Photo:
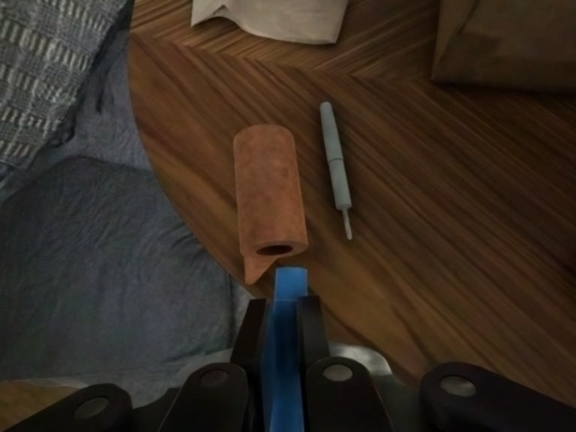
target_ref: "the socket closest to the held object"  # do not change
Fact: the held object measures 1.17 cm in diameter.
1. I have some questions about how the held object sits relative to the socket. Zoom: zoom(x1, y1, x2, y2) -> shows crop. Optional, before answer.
zoom(190, 210, 410, 430)
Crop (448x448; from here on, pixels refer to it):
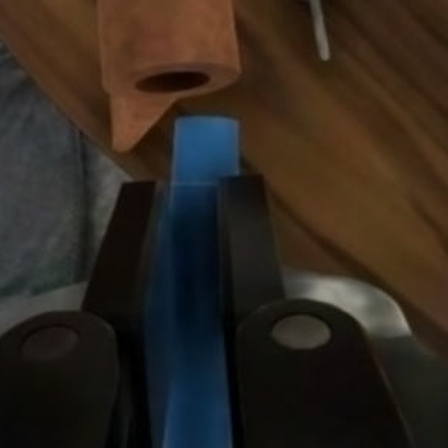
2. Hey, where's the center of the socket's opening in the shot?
(172, 82)
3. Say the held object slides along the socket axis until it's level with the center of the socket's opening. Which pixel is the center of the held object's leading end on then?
(201, 74)
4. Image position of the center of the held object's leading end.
(206, 120)
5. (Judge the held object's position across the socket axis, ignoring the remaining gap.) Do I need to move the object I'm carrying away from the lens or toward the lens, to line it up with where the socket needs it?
I need to move it away from the lens.
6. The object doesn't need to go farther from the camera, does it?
Yes, it does.
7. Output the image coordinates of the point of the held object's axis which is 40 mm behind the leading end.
(199, 390)
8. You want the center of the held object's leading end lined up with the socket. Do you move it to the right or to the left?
left
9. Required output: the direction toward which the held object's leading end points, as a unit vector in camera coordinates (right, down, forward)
[0.03, -0.96, 0.28]
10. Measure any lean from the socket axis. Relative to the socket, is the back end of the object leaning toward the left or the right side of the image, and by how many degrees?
Toward the left side, 8 degrees
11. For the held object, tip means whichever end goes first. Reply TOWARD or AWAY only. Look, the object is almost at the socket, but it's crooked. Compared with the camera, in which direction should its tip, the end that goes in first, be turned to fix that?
AWAY
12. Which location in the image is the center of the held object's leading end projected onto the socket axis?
(177, 127)
